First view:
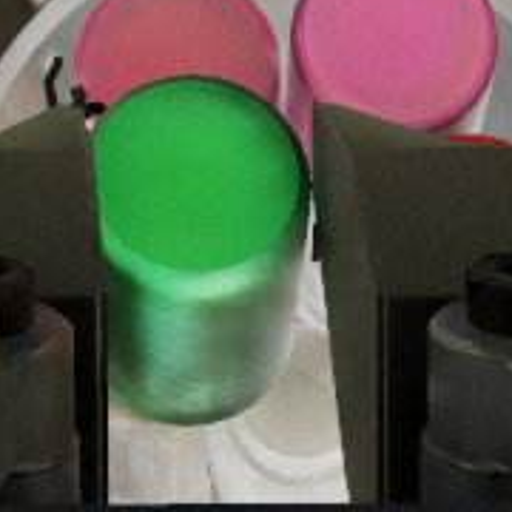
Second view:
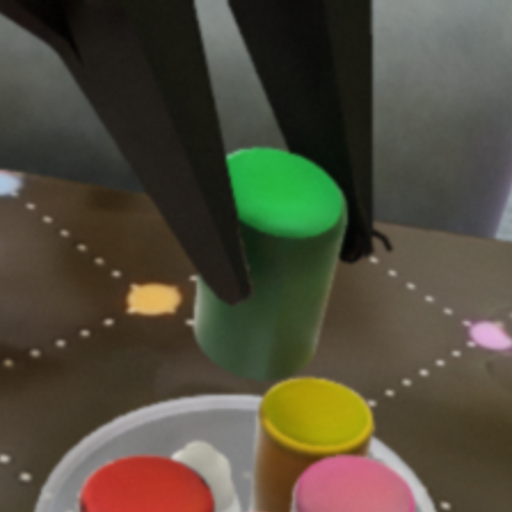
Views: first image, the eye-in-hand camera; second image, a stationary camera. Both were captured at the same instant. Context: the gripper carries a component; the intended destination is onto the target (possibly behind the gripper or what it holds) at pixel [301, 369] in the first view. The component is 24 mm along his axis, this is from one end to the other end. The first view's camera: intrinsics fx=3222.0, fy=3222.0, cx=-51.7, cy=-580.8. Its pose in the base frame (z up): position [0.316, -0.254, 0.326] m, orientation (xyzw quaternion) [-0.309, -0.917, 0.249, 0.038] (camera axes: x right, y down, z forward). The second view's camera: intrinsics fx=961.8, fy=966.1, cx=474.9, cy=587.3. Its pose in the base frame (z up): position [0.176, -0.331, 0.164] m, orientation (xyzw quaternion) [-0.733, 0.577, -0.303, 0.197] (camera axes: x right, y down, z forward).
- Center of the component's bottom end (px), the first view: (184, 319)
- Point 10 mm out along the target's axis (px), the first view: (302, 339)
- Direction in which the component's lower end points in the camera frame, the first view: [0.03, 0.64, 0.77]
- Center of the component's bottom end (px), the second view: (256, 333)
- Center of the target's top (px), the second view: (199, 448)
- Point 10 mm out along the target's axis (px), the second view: (199, 393)
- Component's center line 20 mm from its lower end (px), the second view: (276, 215)
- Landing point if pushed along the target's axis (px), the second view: (250, 427)
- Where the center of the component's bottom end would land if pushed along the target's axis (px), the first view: (188, 370)
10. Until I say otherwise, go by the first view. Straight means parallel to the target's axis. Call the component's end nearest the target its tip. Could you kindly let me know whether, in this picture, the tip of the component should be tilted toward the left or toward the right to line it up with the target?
The tip should be tilted toward the right.
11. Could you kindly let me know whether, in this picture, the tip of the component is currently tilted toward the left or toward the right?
The tip is tilted toward the left.
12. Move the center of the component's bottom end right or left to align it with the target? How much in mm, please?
Right, 8.9 mm
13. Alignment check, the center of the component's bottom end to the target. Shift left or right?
Right
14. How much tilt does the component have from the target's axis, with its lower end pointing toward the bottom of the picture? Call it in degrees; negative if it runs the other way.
11
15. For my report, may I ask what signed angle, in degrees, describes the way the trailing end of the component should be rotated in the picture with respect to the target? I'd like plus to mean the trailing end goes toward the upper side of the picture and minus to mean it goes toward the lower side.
-11°
